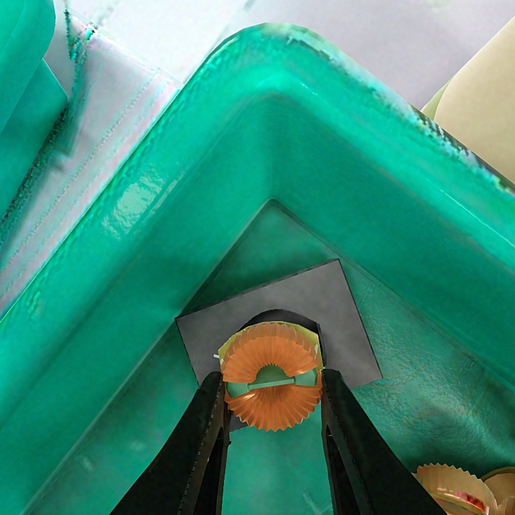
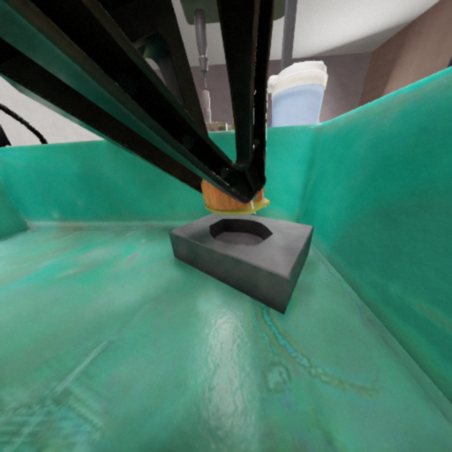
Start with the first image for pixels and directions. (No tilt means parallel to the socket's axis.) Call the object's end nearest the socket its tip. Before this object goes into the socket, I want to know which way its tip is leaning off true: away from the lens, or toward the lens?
Toward the lens
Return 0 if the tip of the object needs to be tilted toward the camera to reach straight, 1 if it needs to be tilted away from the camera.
1
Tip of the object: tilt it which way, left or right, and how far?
2° to the left
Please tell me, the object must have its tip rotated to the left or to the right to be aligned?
To the left.
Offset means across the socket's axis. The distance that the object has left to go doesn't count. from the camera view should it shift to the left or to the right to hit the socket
to the right
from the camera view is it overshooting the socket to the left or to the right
to the left
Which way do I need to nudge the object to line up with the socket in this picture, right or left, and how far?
Right, 3 mm
